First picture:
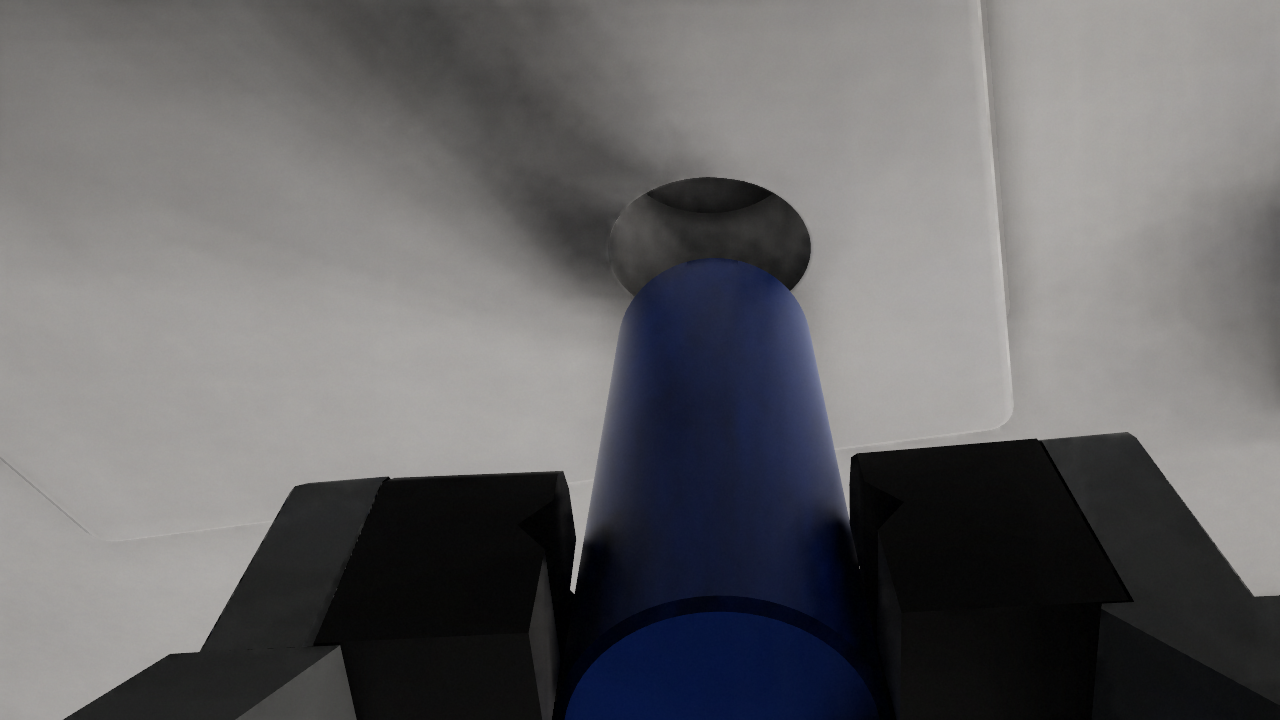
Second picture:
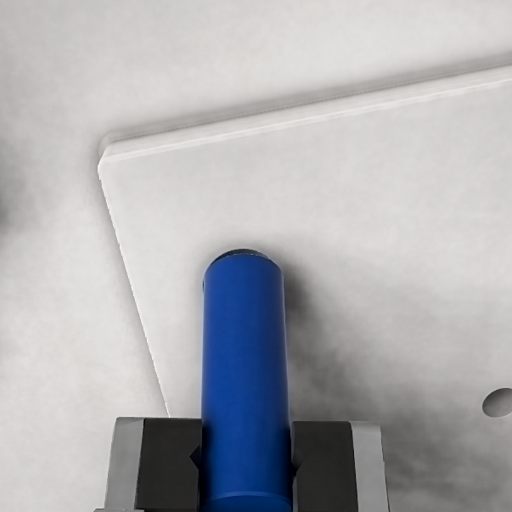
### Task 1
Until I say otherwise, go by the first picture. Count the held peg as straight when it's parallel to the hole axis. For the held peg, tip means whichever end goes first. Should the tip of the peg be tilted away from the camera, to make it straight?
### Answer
No
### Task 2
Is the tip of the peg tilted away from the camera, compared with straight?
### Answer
Yes
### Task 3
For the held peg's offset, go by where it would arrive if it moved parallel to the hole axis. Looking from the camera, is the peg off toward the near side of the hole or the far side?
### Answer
Far side
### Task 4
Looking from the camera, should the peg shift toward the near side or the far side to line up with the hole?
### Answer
Near side
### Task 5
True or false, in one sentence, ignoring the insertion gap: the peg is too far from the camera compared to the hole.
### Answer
True, it is too far from the camera.
